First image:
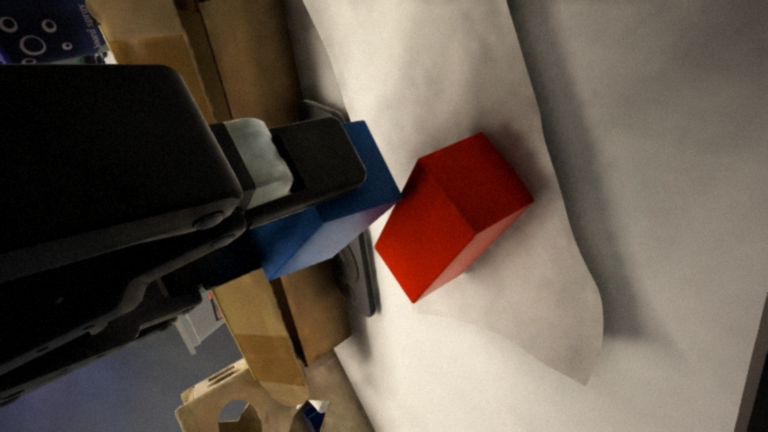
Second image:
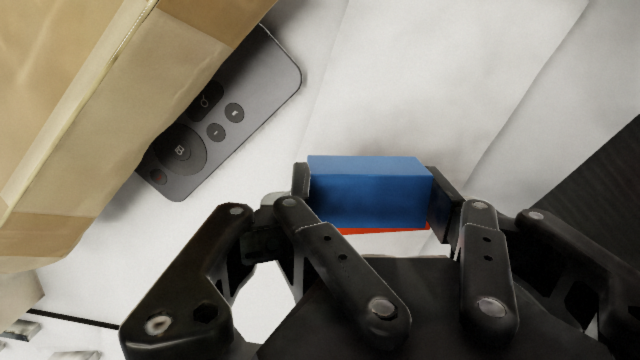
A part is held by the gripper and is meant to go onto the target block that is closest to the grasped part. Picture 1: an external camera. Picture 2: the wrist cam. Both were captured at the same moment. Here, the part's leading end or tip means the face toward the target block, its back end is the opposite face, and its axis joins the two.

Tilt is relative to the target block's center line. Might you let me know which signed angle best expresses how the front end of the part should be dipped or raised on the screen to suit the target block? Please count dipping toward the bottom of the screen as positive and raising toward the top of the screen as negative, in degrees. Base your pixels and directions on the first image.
-6°
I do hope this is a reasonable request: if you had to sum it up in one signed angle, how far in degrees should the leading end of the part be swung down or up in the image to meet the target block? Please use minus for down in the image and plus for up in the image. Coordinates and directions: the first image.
+6°
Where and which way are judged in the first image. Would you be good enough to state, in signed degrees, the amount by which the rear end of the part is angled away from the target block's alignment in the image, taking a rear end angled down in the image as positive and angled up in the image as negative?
-6°
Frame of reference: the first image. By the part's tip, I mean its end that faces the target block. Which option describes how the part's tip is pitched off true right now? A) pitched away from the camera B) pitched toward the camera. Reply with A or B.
A
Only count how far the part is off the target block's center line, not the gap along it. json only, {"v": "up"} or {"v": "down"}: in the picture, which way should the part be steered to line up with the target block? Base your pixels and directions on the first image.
{"v": "down"}
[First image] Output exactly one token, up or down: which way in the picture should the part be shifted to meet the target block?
down
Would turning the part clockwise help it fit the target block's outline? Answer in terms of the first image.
No.
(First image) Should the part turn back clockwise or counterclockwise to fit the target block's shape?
counterclockwise
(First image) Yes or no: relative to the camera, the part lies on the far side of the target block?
Yes
